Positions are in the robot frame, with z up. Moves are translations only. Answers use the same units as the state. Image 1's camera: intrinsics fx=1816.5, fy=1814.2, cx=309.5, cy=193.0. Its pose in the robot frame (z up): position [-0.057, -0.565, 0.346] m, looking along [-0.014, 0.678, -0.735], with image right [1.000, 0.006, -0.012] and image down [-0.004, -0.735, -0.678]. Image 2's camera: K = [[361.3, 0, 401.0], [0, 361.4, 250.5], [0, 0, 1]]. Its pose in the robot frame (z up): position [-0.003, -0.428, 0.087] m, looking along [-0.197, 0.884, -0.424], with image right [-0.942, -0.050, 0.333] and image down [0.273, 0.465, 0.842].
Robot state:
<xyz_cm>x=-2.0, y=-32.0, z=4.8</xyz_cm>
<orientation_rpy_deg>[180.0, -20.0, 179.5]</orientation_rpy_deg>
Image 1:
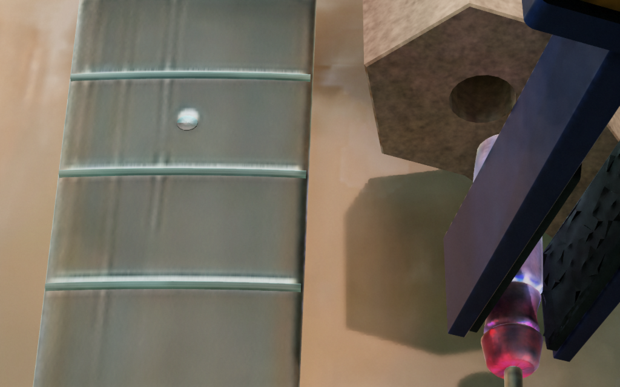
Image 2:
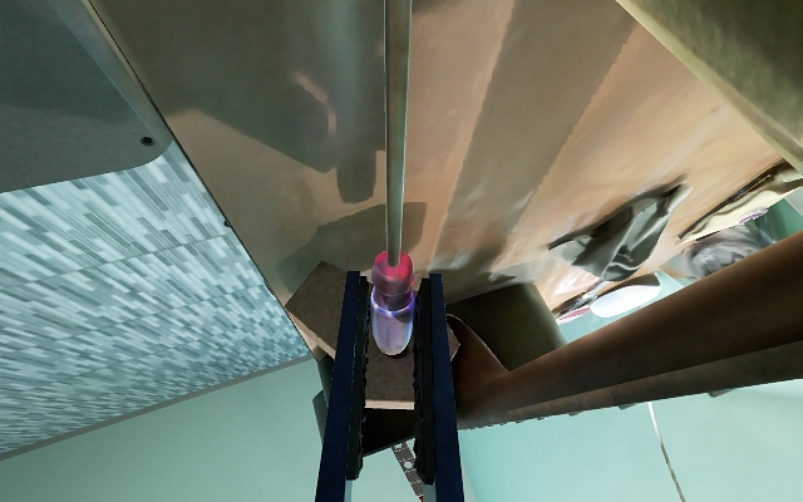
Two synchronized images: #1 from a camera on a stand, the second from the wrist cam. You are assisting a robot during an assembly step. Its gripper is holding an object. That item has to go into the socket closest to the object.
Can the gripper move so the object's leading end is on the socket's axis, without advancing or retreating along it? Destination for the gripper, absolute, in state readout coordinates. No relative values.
x=-2.4, y=-32.0, z=4.5

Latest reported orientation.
[180.0, -20.0, 179.5]

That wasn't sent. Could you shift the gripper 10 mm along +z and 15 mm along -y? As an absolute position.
x=-2.0, y=-33.5, z=5.8
